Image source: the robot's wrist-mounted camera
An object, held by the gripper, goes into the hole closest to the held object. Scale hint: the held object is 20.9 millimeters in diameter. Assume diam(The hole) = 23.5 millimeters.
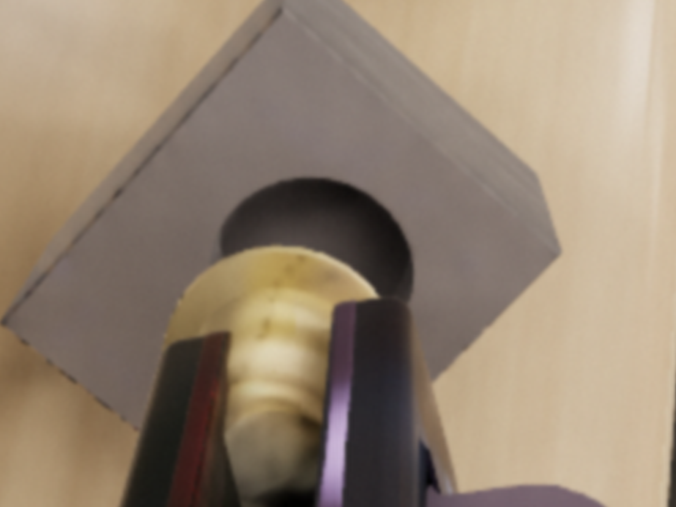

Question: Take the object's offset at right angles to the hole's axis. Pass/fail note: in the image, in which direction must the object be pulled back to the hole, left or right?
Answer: Right
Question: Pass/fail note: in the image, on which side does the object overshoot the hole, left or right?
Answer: Left
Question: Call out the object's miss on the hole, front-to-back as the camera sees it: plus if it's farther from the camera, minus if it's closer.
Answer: -6.7 mm
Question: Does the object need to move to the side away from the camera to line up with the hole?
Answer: Yes
